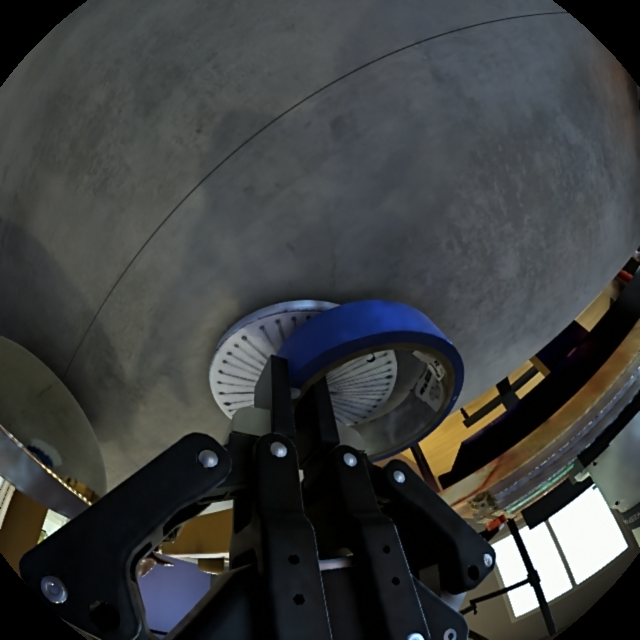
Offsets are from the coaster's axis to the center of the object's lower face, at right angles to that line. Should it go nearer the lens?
No
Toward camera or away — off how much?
3.4 mm toward the camera.
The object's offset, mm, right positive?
29.4 mm
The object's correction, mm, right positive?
-29.4 mm
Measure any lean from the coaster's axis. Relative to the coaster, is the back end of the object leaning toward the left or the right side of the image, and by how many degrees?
Toward the right side, 3.3 degrees
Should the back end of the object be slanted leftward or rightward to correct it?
It should be slanted leftward.
